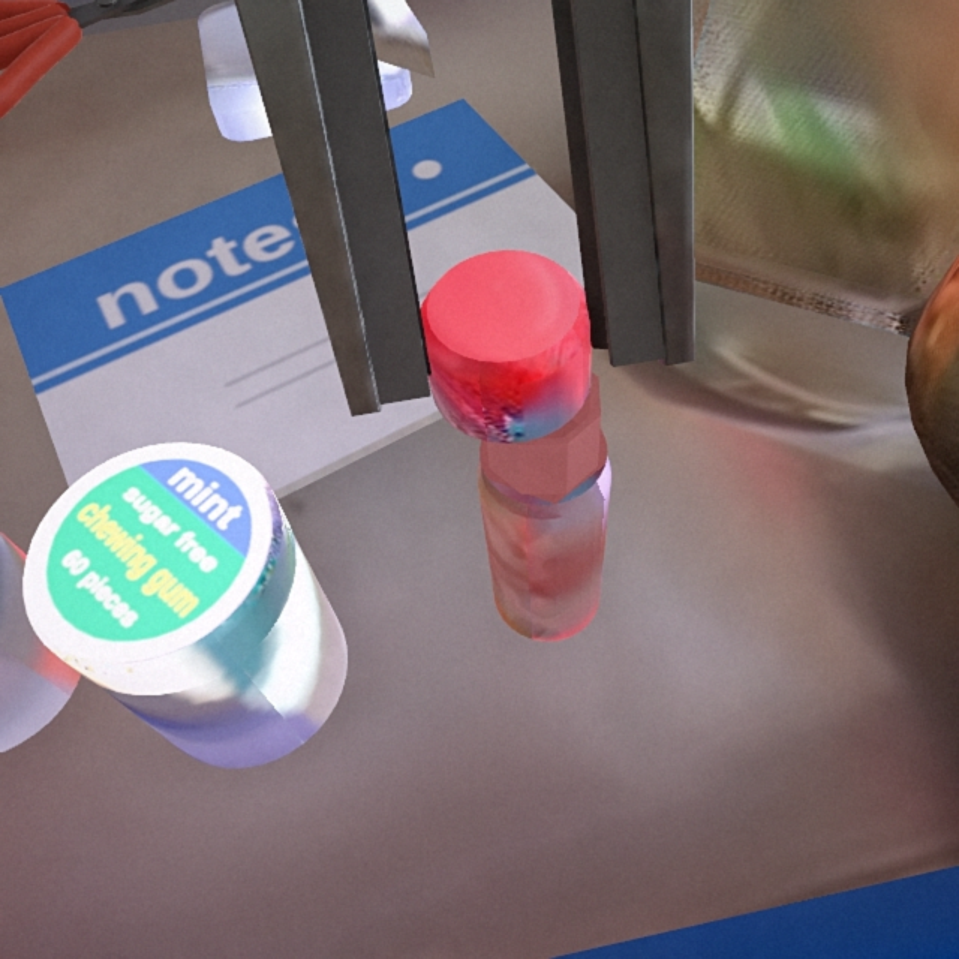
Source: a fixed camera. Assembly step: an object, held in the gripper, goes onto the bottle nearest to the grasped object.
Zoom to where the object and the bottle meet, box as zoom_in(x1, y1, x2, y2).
zoom_in(360, 260, 700, 600)
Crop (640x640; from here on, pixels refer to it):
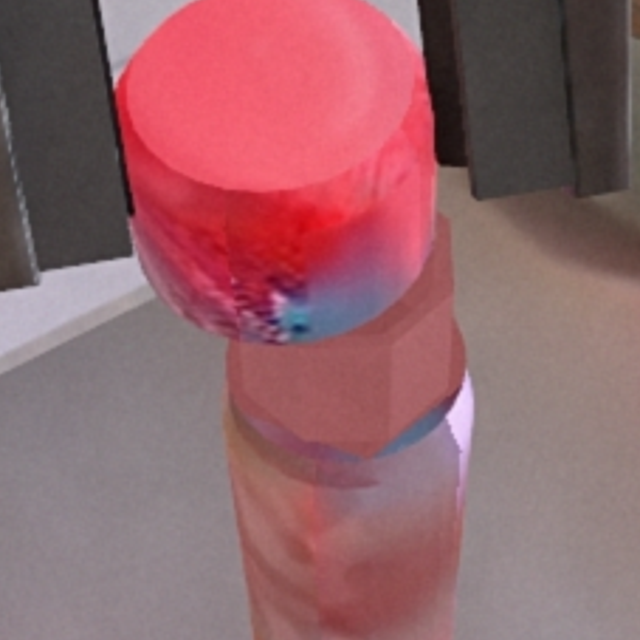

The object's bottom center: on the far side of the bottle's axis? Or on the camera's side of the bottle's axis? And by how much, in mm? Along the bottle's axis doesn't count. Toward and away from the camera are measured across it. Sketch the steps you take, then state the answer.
Bottom at (283, 224), bottle at (342, 257)
Gap along the axis ≈ 8.8 mm
Pushed straight on, it lands at (288, 280)
Its miss has a component of 19.0 px towards the camera
Scale that way ≈ 7.89 px/mm
Offset = 19.0 / 7.89 = 2.4 mm
=> Camera's side, 2.4 mm

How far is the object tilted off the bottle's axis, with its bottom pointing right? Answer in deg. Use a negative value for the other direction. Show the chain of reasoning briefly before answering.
Bottom at (283, 224)
20 mm back along its center line: (268, 75)
If it were straight, that would be at (273, 76)
The difference has a component of 4.2 px left
At about 11.6 px/mm, that's 4.2 / 11.6 = 0.4 mm
Its back end leans asin(0.4 / 20) = 1° that way, so its bottom points right
=> +1
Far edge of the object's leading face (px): (279, 113)
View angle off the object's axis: 40°
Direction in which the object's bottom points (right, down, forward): [0.09, 0.54, 0.83]
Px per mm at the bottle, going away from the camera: 7.8
